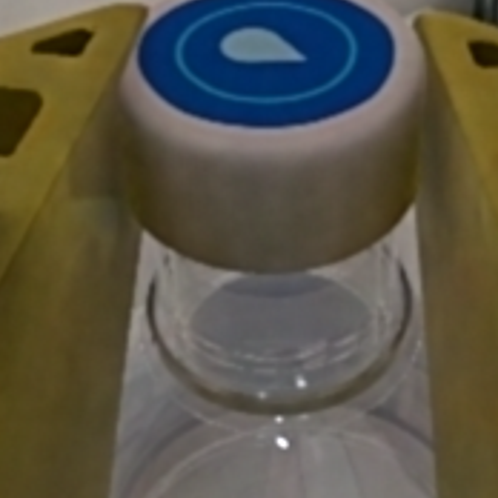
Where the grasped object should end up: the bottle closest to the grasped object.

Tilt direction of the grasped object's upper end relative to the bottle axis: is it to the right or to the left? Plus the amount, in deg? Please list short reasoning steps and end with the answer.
Leading end at (270, 166)
10 mm back along its center line: (267, 91)
If it were straight, that would be at (266, 92)
The difference has a component of 1.5 px to the right
At about 10.3 px/mm, that's 1.5 / 10.3 = 0.1 mm
Its upper end leans asin(0.1 / 10) = 1° that way, so its leading end points to the left
Answer: 1 degree right

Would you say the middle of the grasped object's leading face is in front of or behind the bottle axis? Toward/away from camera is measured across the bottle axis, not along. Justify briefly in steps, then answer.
Leading end at (270, 166), bottle at (274, 216)
Gap along the axis ≈ 5.8 mm
Pushed straight on, it lands at (272, 205)
Its miss has a component of 11.9 px away from the viewer
Scale that way ≈ 6.46 px/mm
Offset = 11.9 / 6.46 = 1.8 mm
Answer: behind
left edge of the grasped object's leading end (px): (121, 168)
